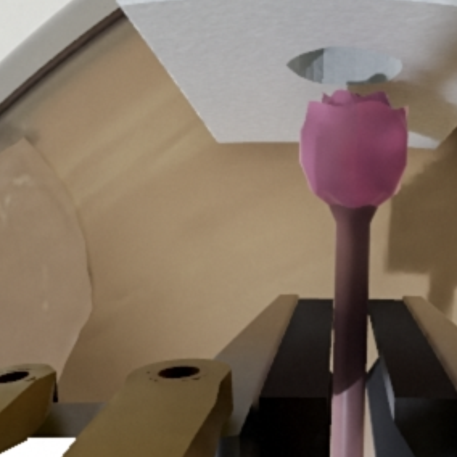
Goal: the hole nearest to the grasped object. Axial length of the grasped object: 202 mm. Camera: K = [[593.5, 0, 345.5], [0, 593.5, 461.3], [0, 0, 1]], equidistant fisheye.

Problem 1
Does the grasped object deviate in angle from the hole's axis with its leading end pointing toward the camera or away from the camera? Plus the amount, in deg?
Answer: toward, 15 degrees
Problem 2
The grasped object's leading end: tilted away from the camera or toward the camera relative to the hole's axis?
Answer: toward
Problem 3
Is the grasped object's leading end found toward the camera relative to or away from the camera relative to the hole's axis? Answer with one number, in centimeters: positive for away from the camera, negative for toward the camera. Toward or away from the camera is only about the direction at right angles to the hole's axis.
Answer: 0.16
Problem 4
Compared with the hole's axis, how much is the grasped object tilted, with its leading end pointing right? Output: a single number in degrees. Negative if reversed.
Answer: -1
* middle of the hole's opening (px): [345, 67]
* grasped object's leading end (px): [356, 91]
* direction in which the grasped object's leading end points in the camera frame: [0.02, -0.85, -0.52]
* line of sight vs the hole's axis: 69 degrees
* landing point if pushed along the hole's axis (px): [356, 70]
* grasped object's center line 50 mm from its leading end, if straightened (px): [348, 350]
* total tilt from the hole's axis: 15 degrees
